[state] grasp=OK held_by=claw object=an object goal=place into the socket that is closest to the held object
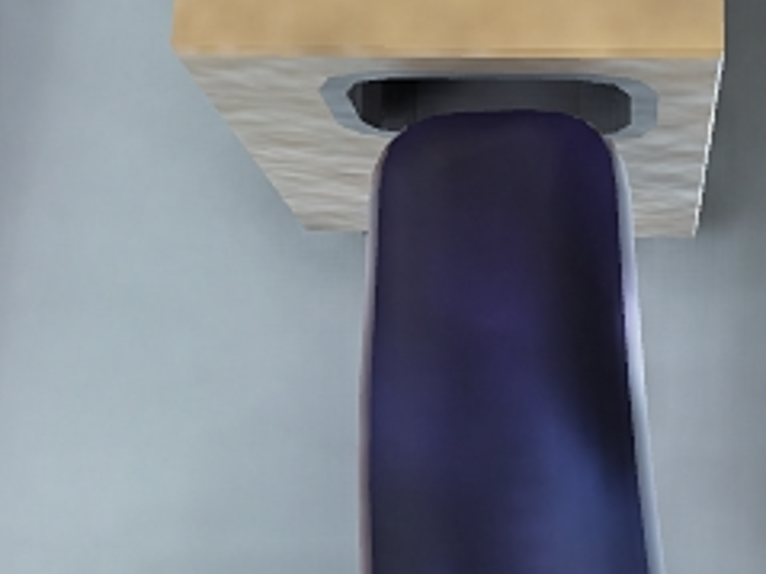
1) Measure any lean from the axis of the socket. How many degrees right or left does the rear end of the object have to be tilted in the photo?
3° left.
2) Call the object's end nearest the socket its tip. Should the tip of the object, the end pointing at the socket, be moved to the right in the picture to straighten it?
Yes
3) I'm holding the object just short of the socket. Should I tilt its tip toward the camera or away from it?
Toward the camera.
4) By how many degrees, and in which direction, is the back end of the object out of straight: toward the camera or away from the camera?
7°, toward the camera
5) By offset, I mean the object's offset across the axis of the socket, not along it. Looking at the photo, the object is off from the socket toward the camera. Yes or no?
Yes
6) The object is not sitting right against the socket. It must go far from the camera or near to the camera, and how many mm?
Far from the camera, by 3.3 mm.
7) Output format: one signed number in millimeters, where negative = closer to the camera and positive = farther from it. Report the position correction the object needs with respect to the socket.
3.3
